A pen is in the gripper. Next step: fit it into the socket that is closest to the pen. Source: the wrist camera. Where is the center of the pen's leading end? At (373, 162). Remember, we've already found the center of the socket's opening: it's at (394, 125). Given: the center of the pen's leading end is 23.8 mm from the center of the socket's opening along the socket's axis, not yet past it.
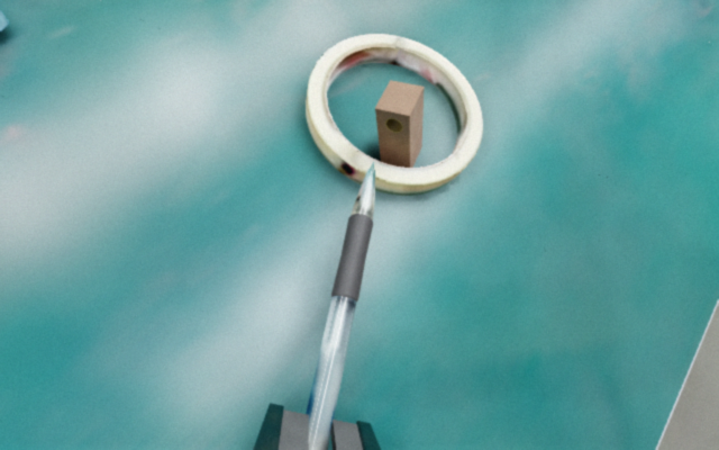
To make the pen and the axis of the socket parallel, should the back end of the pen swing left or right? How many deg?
13° left
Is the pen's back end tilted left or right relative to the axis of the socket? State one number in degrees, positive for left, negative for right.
-13
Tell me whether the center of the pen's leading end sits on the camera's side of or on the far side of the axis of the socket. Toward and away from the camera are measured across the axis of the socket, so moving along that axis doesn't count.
camera's side
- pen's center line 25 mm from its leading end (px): (361, 216)
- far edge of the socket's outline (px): (391, 130)
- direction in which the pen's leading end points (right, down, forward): [0.19, -0.89, 0.42]
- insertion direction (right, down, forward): [0.40, -0.81, 0.42]
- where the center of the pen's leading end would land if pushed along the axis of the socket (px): (394, 121)
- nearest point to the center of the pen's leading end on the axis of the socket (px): (373, 166)
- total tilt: 13°
